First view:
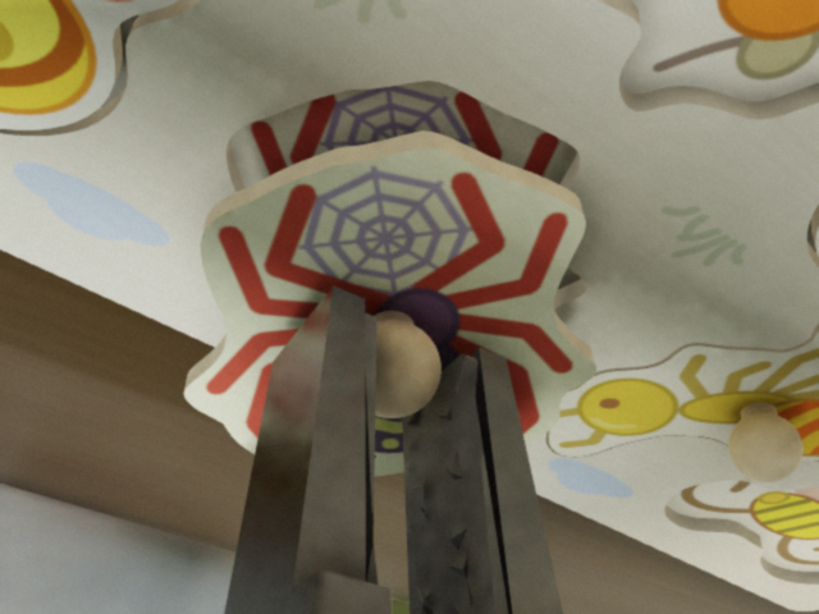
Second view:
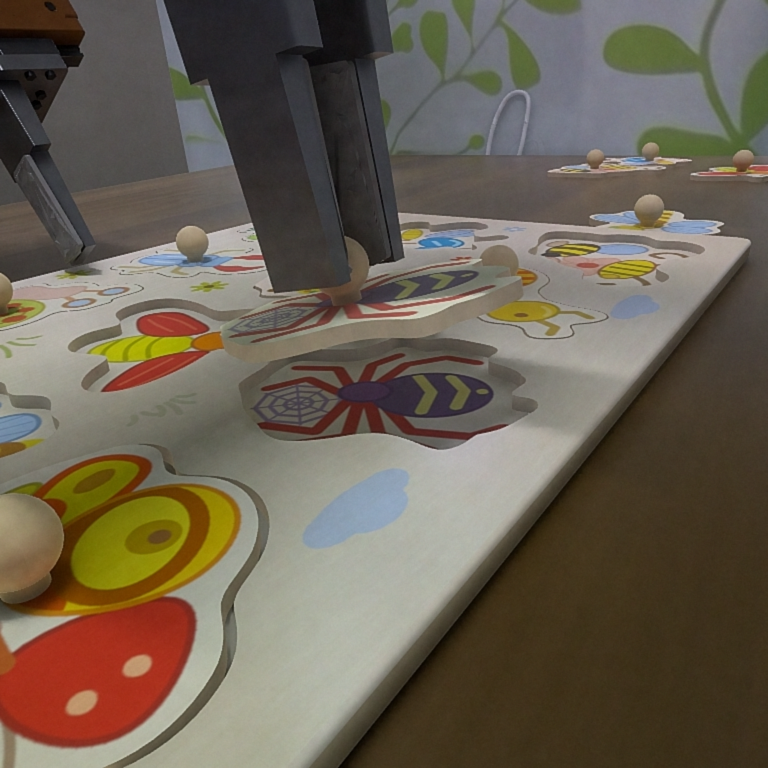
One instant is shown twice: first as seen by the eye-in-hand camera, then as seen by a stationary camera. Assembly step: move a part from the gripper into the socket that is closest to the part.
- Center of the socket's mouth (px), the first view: (393, 252)
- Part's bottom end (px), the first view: (386, 330)
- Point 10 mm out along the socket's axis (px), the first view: (387, 303)
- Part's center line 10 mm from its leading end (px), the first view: (387, 385)
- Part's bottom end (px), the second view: (369, 313)
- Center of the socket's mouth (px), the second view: (385, 384)
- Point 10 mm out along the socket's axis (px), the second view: (382, 342)
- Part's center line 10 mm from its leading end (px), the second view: (359, 266)
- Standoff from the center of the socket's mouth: 17 mm
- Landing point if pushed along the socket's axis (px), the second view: (374, 384)
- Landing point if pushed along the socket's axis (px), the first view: (397, 241)
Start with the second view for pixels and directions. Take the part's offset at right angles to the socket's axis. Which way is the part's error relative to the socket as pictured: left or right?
Left
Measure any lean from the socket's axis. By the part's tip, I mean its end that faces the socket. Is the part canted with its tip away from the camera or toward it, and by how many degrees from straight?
Tip toward the camera, 6°
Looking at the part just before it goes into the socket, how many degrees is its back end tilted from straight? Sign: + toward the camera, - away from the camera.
-6°
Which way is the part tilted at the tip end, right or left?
Right
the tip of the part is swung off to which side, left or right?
right
